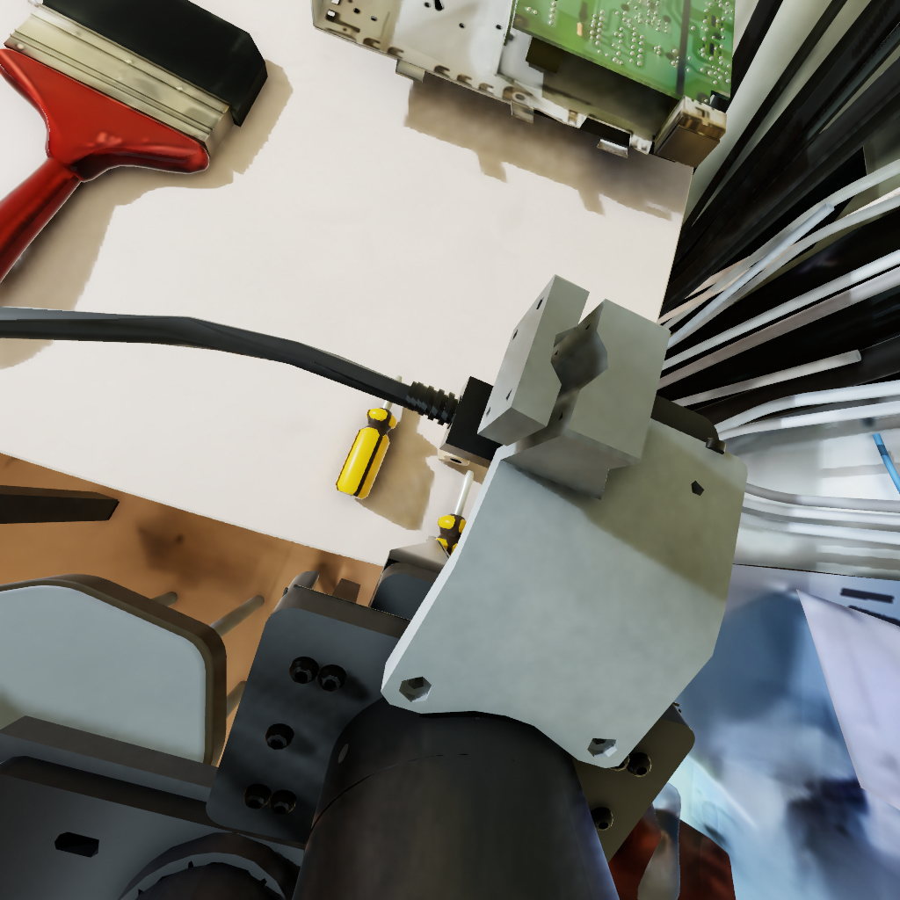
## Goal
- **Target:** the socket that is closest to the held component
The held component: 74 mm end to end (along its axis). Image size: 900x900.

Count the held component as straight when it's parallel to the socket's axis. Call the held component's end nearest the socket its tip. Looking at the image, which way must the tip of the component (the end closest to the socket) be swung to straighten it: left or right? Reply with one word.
right

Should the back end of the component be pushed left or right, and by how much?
Left, 2°

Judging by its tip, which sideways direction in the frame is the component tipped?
Left

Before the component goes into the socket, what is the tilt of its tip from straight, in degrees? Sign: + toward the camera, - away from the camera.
-7°

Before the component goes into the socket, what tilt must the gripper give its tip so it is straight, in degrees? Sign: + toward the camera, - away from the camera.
+7°

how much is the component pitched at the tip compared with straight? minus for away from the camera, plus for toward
-7°

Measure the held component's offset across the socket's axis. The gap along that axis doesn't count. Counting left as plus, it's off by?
-9.3 mm

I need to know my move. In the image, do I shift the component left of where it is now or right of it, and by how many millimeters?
Left of it, 9.3 mm
